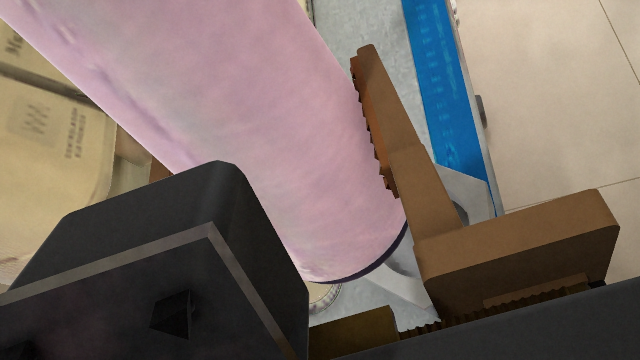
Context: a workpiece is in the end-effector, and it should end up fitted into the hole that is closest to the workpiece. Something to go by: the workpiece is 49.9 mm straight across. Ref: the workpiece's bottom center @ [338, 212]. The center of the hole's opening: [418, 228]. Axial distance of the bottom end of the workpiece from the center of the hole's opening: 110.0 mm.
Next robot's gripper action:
Swing the workpiece's rear end 9 degrees toward the bottom of the picture, pivoting on its bottom. Move the workpiece 2.7 mm right and 23.4 mm toward the top of the picture. Then push it straight in.
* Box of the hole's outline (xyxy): [371, 182, 469, 277]
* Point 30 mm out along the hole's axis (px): [404, 211]
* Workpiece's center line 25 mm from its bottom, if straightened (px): [305, 185]
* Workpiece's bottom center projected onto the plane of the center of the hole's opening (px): [416, 274]
